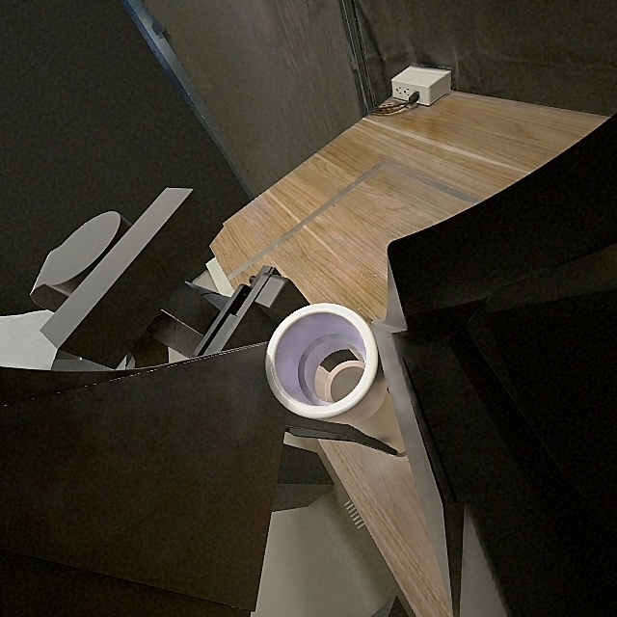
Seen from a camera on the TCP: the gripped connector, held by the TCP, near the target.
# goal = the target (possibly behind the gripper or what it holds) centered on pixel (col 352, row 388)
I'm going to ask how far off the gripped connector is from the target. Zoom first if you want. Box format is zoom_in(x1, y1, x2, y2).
zoom_in(300, 300, 460, 460)
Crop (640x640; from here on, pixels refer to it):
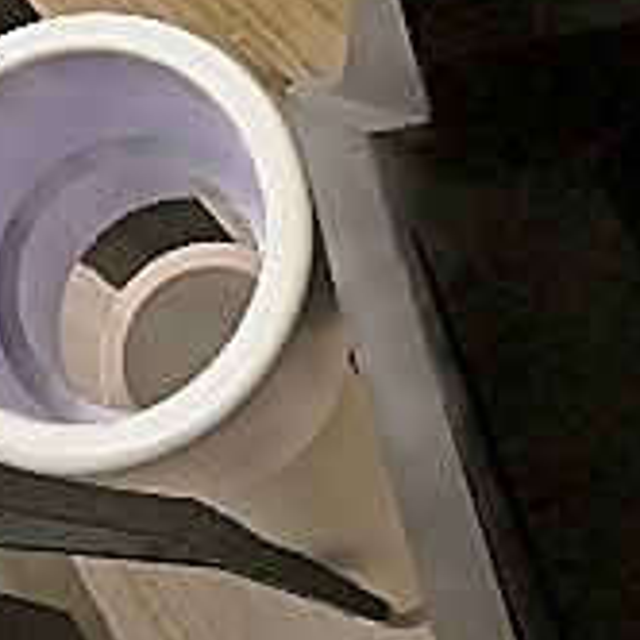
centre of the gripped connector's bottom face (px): [185, 325]
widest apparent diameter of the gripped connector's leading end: 326 px
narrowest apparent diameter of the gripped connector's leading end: 316 px
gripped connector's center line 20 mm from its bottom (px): [144, 288]
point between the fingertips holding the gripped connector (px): [112, 162]
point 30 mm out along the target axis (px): [129, 264]
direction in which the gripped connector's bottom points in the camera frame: [0.30, 0.39, 0.87]
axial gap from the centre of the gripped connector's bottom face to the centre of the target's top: 11.4 mm
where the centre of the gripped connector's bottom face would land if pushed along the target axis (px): [211, 354]
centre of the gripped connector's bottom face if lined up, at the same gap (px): [183, 323]
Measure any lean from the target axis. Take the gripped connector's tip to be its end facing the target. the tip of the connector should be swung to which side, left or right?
right
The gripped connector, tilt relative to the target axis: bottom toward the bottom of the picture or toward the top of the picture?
up
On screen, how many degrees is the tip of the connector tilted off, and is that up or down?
7.8°, up
